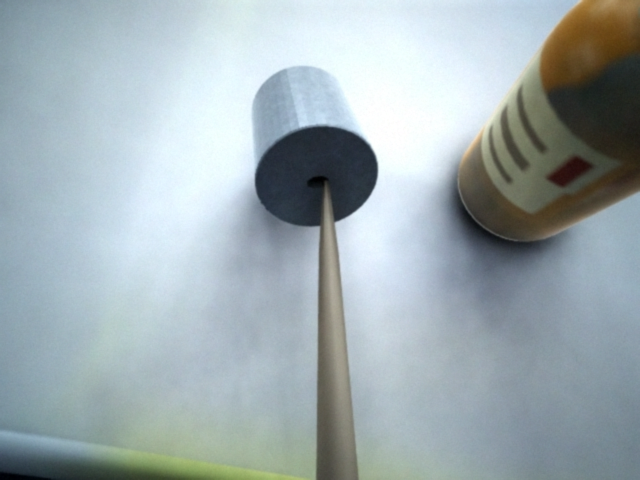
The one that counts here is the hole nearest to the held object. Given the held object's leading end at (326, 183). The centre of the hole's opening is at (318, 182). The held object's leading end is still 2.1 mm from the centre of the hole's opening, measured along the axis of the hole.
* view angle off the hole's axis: 38°
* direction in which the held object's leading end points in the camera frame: [-0.01, -0.68, 0.73]
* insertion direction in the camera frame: [-0.16, -0.72, 0.68]
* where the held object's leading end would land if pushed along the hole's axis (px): (325, 179)
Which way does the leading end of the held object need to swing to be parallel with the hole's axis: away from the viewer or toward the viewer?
toward
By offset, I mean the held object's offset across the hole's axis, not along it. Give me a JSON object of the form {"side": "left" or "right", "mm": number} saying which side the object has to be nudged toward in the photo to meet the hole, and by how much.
{"side": "left", "mm": 2.6}
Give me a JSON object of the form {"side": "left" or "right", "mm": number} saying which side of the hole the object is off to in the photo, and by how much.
{"side": "right", "mm": 2.6}
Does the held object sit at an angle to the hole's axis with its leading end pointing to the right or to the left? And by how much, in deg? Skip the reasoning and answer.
7° right
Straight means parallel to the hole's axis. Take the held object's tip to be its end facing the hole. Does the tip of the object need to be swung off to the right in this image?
No.
